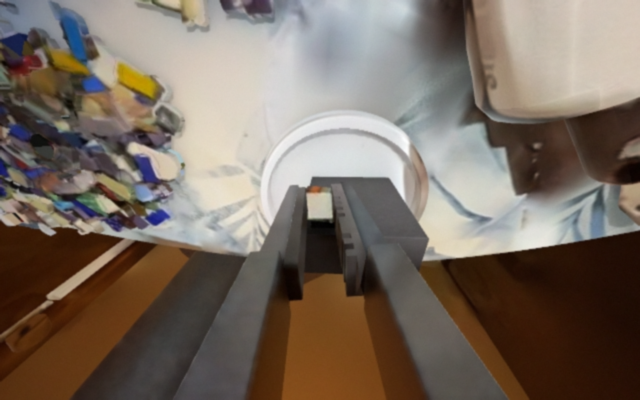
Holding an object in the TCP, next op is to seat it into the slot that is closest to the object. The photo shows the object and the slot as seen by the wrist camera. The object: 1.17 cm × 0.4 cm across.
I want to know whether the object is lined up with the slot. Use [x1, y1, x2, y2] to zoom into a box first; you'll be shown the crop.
[260, 160, 360, 260]
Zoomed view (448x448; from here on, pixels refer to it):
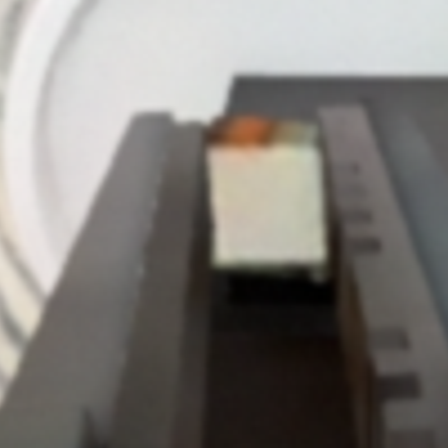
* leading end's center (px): (272, 261)
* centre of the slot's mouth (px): (289, 290)
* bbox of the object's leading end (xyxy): [208, 243, 335, 281]
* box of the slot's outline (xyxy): [224, 275, 353, 306]
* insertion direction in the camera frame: [0.01, 0.88, 0.48]
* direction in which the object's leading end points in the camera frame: [0.01, 0.88, 0.48]
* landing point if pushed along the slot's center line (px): (272, 293)
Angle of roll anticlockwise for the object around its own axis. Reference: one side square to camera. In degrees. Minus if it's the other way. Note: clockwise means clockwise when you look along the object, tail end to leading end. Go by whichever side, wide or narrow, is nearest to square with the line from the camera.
-14
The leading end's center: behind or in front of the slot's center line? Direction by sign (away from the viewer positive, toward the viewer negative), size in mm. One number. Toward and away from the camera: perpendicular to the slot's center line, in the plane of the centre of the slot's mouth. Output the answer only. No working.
-0.5
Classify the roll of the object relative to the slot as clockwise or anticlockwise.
clockwise
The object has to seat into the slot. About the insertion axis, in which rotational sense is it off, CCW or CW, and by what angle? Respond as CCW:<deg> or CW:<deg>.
CW:10
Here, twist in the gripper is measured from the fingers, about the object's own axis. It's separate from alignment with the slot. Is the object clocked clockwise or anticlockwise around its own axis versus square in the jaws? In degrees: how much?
16° clockwise
